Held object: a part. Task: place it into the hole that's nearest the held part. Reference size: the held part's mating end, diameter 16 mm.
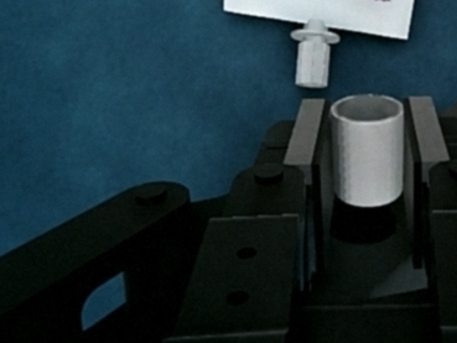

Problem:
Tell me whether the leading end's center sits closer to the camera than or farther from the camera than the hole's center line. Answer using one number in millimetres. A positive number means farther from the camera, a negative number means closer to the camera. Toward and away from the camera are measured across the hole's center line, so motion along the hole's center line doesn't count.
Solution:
-6.2

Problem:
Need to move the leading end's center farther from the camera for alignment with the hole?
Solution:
yes

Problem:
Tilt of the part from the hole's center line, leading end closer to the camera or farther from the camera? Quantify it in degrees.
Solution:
1 degree closer

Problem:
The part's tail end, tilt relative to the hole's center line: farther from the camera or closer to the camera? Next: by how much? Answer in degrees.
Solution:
1 degree farther

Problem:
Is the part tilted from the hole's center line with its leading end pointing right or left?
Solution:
right

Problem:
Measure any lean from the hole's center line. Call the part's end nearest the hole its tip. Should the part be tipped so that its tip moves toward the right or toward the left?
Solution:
Its tip should move toward the left.
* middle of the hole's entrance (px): (357, 219)
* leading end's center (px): (368, 189)
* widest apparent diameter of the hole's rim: 80 px
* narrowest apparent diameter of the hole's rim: 46 px
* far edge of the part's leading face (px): (370, 172)
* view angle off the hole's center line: 56 degrees
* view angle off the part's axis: 60 degrees
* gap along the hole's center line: 12.5 mm
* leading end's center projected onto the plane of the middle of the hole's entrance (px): (362, 235)
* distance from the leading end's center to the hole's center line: 6.4 mm
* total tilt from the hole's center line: 7 degrees
